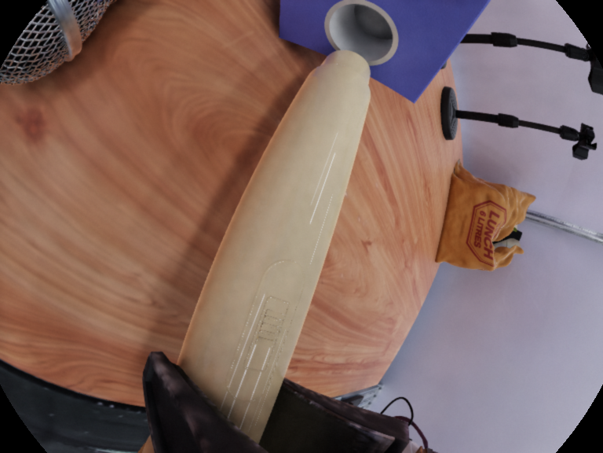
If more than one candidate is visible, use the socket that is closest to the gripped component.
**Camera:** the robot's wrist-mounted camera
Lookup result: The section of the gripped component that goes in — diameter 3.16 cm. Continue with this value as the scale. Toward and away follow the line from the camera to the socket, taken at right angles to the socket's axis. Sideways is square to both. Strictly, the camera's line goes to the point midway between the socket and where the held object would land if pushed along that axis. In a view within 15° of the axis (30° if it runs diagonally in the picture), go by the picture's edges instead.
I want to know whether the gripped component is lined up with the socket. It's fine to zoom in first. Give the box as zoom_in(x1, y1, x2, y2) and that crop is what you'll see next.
zoom_in(170, 0, 510, 340)
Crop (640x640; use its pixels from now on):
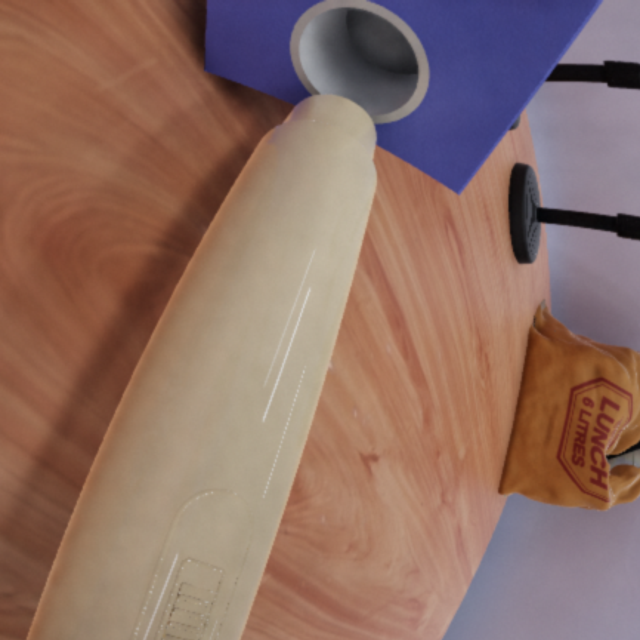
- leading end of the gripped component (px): [332, 129]
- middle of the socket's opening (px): [356, 63]
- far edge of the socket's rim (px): [324, 97]
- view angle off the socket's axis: 31°
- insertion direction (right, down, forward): [0.51, -0.83, 0.22]
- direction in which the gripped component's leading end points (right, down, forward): [0.33, -0.90, 0.27]
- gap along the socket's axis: 3.5 mm
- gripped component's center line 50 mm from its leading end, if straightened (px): [240, 240]
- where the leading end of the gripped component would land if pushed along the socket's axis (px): [337, 124]
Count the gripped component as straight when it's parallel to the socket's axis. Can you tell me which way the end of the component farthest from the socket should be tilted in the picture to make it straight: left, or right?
Left
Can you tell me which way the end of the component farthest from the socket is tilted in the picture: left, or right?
Right
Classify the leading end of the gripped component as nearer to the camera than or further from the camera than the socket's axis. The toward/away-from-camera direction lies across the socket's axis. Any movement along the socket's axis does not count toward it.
further
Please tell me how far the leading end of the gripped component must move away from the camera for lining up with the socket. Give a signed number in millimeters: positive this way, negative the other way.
-20.8
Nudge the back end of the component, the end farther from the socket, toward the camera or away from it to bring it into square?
Away from it
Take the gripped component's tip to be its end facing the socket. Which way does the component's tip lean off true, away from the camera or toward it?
Away
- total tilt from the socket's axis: 12°
